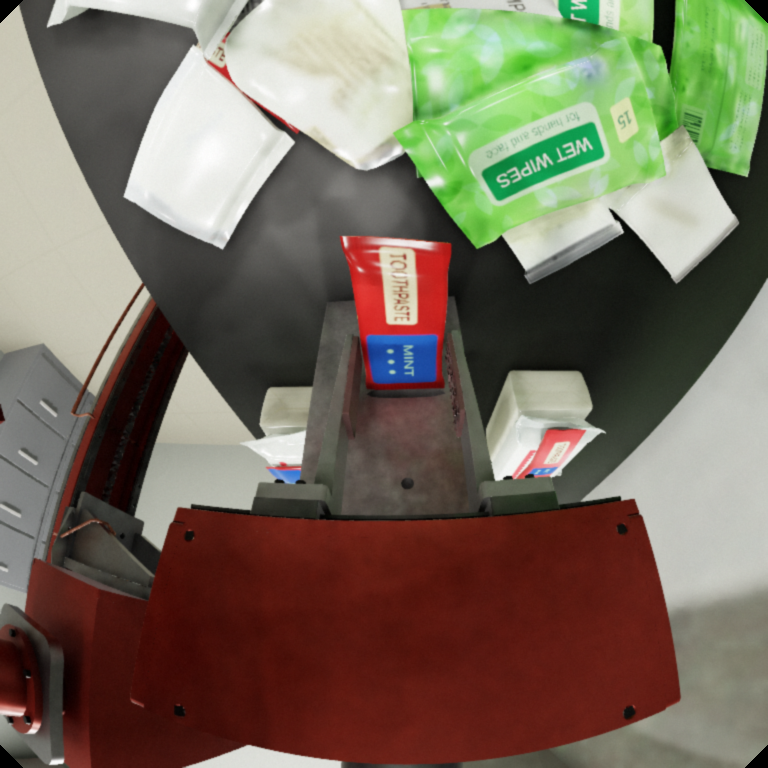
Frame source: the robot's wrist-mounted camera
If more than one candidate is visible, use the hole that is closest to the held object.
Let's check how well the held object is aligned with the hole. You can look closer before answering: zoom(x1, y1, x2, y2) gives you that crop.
zoom(280, 200, 540, 460)
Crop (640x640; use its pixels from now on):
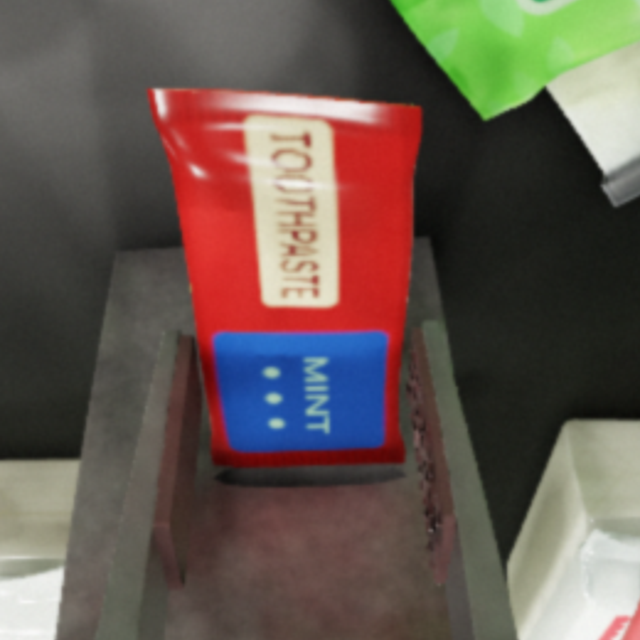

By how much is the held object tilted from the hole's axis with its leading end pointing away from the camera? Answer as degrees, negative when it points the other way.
0

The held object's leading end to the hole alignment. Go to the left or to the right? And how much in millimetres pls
0 mm

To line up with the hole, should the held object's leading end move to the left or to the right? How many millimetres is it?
0 mm

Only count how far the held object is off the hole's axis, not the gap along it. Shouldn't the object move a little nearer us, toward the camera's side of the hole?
Yes

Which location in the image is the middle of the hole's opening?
[309, 476]

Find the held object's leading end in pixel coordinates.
[309, 464]

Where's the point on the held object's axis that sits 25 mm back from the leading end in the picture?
[304, 400]

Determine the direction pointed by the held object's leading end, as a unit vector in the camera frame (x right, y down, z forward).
[0.09, 0.59, 0.80]

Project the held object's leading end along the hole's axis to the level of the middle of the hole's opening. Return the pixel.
[309, 468]
